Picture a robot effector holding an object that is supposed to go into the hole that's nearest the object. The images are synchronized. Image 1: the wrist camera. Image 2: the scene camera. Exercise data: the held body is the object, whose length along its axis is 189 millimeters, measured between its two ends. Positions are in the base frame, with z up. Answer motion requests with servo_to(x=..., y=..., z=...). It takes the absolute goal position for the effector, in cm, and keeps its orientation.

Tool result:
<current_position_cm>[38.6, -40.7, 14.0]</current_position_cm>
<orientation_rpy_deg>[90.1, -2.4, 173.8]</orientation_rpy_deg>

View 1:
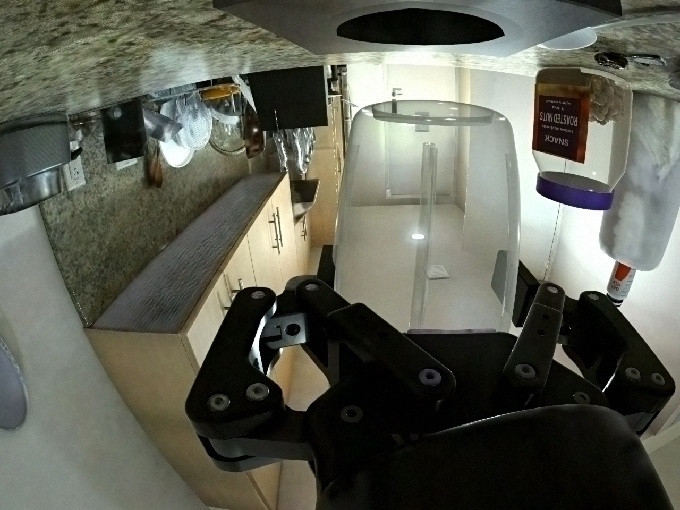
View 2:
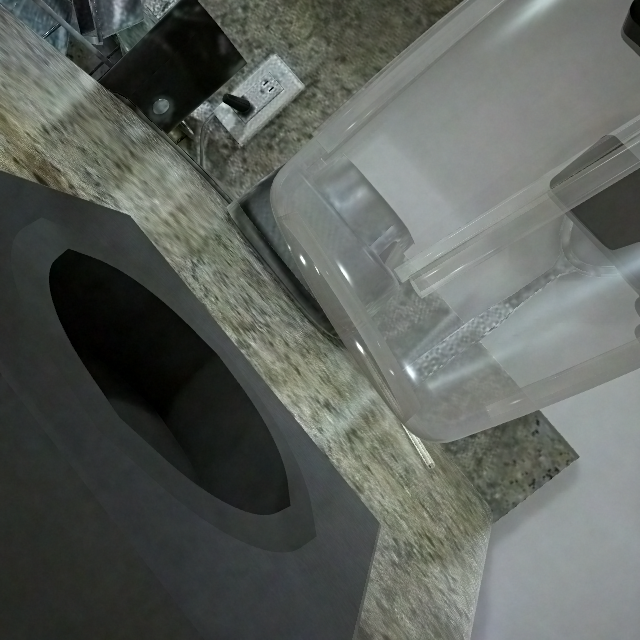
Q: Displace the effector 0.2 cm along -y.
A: servo_to(x=38.6, y=-40.9, z=14.0)
